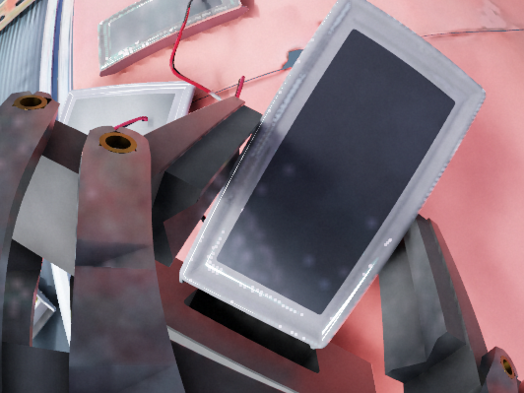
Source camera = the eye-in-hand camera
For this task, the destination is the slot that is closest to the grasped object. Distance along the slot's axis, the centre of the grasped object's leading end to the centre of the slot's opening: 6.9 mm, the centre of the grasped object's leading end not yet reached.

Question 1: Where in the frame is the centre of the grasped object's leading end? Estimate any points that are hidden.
(248, 316)
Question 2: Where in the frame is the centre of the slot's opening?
(256, 329)
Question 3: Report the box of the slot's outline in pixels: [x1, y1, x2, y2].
[184, 287, 318, 373]
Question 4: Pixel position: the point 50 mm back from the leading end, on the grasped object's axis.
(322, 196)
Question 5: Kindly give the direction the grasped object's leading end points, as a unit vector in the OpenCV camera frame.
[-0.50, 0.81, 0.33]
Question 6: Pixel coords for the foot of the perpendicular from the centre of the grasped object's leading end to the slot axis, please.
(264, 316)
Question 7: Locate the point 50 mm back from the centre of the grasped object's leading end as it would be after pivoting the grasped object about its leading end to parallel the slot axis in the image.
(324, 200)
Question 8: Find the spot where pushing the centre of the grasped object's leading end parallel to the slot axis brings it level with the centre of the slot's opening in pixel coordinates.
(240, 328)
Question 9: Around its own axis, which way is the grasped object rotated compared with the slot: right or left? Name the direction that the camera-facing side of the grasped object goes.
right
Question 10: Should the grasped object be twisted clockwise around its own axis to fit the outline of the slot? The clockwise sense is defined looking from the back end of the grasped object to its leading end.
yes
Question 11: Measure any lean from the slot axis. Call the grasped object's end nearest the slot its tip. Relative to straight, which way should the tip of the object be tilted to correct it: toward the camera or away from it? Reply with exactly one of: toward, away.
away
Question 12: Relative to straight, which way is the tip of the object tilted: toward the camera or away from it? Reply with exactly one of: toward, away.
toward
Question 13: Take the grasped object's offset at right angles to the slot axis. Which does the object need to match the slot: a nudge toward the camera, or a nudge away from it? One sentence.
It needs a nudge away from the camera.
